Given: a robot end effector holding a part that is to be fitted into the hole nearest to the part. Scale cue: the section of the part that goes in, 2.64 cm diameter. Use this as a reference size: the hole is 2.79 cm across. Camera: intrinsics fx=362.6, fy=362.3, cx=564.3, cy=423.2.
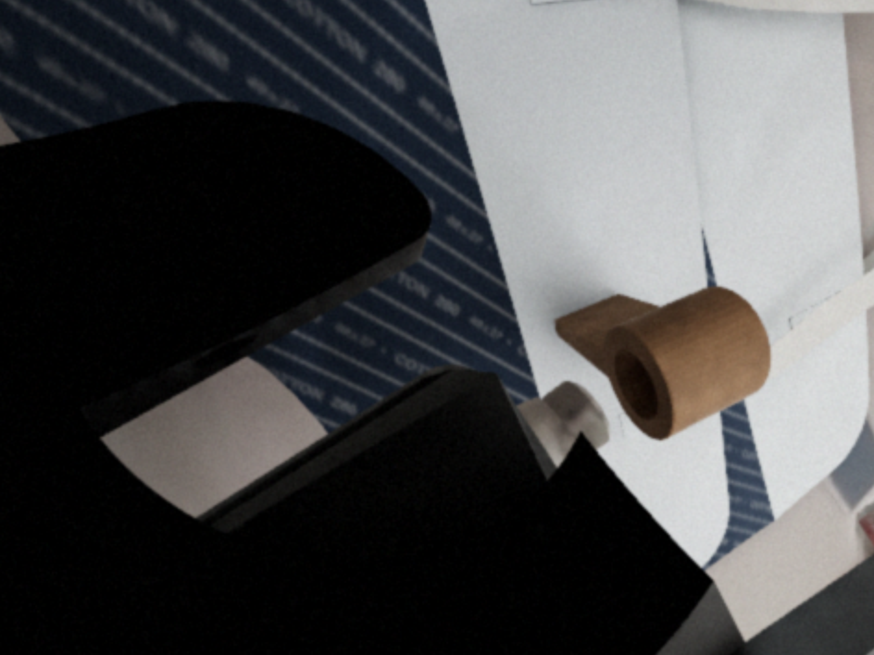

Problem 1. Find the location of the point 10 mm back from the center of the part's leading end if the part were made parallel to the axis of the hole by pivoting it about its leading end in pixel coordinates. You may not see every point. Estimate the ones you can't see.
(561, 422)

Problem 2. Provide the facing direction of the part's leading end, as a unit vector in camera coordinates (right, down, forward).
[0.80, -0.57, 0.22]

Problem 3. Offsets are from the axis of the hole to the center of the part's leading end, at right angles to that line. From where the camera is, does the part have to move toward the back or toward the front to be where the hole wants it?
back

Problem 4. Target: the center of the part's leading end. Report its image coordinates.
(590, 408)

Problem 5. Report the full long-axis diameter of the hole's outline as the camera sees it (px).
76

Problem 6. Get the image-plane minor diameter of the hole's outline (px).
32

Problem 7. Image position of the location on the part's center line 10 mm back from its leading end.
(564, 427)

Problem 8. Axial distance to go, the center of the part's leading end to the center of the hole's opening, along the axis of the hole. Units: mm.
24.1 mm

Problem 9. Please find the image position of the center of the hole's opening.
(634, 385)

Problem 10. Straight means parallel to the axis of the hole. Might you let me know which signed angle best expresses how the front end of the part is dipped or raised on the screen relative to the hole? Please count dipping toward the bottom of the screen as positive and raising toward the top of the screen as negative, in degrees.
-10°

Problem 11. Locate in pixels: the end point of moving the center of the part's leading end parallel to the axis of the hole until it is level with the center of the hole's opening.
(656, 377)

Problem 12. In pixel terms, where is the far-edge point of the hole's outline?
(621, 391)

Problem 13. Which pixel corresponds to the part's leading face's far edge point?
(581, 412)

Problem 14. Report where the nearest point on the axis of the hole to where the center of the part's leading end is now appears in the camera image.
(576, 412)

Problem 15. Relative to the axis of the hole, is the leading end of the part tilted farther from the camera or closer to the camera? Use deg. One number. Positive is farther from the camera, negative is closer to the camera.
+1
